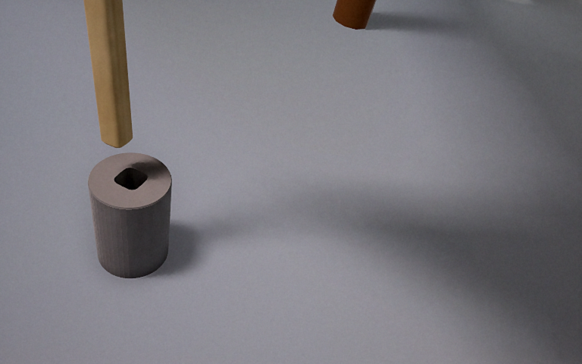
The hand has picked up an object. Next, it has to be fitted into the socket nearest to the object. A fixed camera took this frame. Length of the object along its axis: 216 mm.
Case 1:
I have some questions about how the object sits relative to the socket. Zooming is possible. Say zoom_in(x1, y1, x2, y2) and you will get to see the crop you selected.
zoom_in(20, 60, 210, 250)
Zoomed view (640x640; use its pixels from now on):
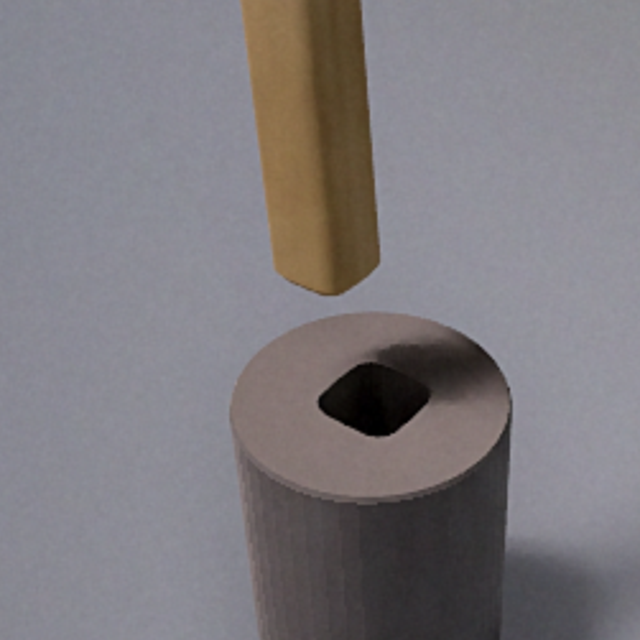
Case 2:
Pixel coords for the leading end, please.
[328, 273]
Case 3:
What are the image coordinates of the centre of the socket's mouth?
[374, 398]
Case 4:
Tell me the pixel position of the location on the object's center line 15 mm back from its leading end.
[312, 113]
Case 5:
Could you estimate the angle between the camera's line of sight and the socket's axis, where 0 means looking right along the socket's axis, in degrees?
45°
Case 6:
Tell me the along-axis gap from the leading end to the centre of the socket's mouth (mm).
12 mm
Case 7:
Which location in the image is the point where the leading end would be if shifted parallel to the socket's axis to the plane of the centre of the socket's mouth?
[335, 378]
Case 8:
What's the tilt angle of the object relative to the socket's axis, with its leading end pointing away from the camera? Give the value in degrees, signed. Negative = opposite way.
-5
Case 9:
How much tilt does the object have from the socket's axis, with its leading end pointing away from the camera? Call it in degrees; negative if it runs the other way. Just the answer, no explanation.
-5
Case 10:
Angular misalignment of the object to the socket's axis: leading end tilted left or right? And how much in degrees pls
right, 2°
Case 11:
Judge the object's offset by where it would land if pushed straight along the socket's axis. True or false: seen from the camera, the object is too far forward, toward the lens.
False
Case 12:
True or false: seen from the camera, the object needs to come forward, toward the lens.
True
